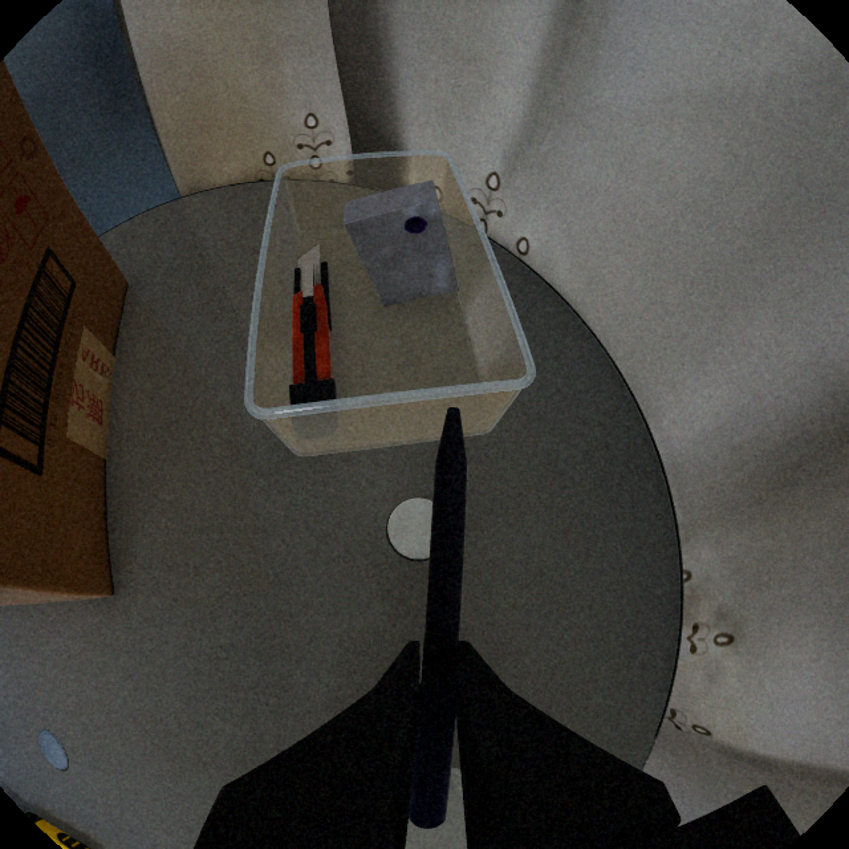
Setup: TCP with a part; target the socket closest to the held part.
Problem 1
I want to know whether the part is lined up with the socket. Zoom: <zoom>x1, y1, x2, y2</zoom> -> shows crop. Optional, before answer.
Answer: <zoom>180, 170, 610, 600</zoom>
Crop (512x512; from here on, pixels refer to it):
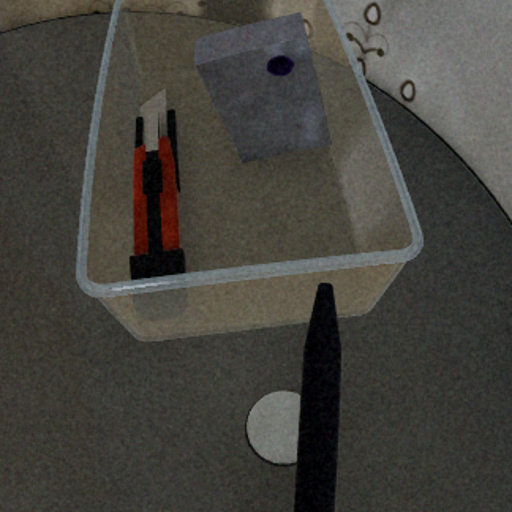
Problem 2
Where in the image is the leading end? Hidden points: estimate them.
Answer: [325, 282]
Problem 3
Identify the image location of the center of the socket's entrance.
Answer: [280, 66]
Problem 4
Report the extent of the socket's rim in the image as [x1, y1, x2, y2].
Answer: [268, 57, 291, 74]
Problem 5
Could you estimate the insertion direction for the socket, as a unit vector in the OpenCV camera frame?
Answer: [-0.09, -0.92, 0.38]
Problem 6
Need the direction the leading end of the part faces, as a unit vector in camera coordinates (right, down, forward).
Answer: [0.06, -0.93, 0.36]
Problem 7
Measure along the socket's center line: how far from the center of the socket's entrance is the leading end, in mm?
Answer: 93 mm
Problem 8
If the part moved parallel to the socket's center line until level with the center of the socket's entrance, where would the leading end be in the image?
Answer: [291, 63]
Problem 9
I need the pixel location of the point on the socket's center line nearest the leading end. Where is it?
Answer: [308, 285]
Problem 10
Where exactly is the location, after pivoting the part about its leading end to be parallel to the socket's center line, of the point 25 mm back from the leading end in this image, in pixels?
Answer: [337, 373]
